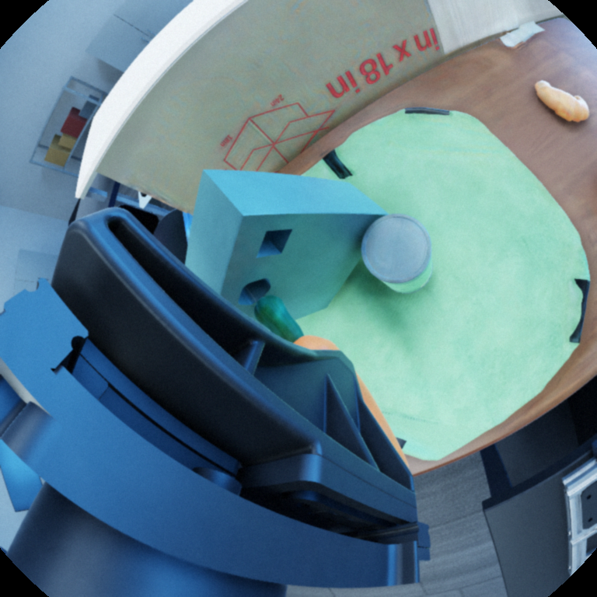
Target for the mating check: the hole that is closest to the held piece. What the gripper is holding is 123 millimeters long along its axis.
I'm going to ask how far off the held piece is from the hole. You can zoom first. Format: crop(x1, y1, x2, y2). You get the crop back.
crop(220, 280, 320, 380)
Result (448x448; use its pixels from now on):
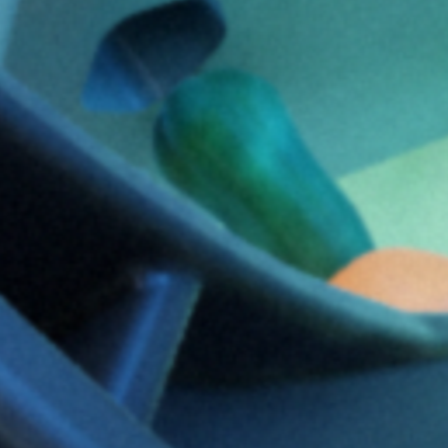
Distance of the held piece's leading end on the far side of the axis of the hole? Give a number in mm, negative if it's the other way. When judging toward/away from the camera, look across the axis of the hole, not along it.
+6.7
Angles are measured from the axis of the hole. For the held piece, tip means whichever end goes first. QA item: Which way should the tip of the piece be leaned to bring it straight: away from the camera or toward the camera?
The tip should be leaned 6° away from the camera.
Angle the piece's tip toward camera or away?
away
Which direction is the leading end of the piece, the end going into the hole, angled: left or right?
left
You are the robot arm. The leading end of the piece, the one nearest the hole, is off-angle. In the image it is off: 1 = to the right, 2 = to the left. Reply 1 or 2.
2
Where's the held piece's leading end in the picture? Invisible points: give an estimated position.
(186, 93)
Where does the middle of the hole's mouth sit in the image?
(154, 55)
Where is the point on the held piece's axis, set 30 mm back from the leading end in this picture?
(338, 279)
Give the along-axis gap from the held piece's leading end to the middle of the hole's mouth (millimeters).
3.2 mm
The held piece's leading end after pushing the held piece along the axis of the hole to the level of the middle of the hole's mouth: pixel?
(172, 74)
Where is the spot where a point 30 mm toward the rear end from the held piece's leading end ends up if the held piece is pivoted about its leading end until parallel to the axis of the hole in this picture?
(325, 282)
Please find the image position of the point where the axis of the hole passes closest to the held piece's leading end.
(168, 74)
